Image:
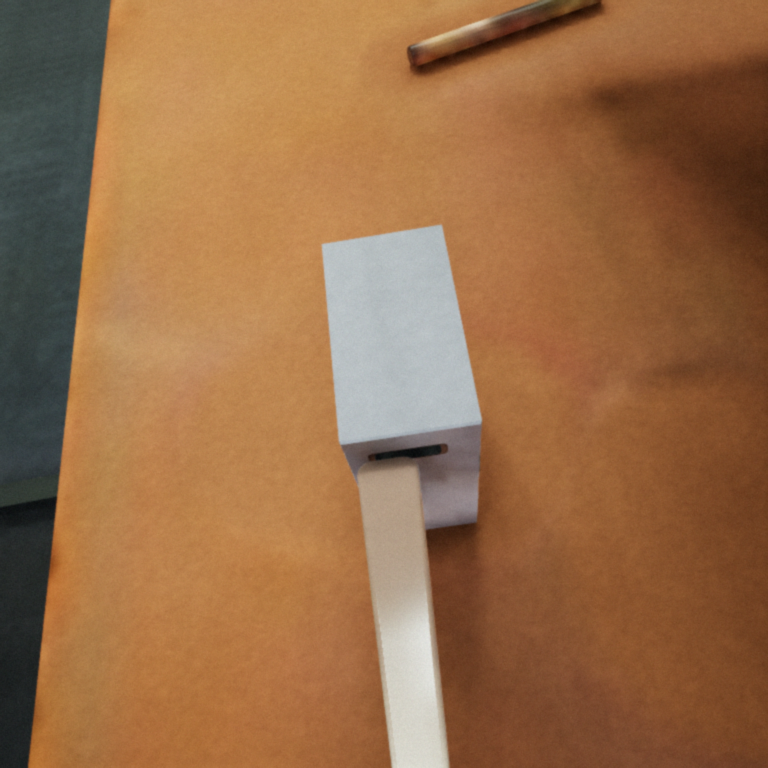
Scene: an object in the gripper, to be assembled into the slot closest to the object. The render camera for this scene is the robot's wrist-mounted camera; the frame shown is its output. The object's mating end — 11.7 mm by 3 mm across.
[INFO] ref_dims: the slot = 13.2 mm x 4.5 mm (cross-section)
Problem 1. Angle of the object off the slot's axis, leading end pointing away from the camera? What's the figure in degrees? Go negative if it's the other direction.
21

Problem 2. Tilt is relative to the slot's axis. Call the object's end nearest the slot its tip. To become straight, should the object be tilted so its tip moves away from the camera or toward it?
It should be tilted so its tip moves toward the camera.

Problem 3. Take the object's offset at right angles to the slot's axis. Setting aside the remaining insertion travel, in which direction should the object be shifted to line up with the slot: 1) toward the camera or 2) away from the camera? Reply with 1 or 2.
2

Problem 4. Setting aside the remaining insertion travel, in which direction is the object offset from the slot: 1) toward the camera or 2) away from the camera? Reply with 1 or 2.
1

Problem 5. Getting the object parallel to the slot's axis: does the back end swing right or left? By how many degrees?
0°

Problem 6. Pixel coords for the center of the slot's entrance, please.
x=408, y=454

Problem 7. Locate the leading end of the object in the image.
x=387, y=462

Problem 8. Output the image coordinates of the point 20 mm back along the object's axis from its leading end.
x=396, y=548

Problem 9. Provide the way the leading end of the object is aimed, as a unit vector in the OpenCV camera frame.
[-0.08, -0.64, 0.77]

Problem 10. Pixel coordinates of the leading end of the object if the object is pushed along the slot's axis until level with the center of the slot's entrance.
x=385, y=453

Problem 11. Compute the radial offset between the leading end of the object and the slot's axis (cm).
0.47
